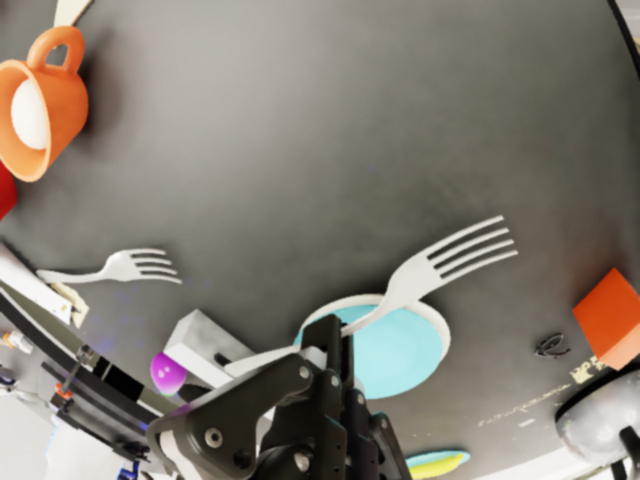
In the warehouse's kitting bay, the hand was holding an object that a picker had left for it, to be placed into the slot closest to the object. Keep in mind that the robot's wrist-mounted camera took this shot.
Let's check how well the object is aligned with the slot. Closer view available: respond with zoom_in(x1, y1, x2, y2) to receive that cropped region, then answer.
zoom_in(200, 330, 300, 430)
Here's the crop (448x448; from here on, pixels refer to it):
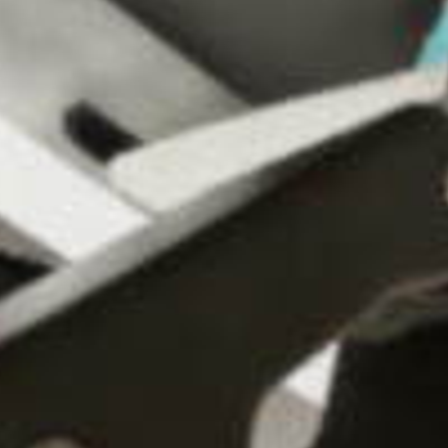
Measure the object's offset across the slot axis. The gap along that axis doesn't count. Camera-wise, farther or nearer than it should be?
Nearer
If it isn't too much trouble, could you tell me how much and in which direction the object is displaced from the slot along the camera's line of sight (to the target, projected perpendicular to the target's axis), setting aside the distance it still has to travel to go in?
2.8 mm toward the camera
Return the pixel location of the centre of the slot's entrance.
(125, 155)
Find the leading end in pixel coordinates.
(132, 192)
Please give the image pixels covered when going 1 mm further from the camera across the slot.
4.9
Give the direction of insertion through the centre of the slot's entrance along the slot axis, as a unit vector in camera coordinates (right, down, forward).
[-0.77, 0.48, 0.43]
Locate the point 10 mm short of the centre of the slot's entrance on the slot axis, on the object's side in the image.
(163, 139)
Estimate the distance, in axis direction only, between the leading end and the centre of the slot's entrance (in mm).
1.5
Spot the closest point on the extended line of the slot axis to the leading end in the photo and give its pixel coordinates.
(130, 152)
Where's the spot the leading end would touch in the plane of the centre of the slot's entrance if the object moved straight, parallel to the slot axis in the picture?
(126, 194)
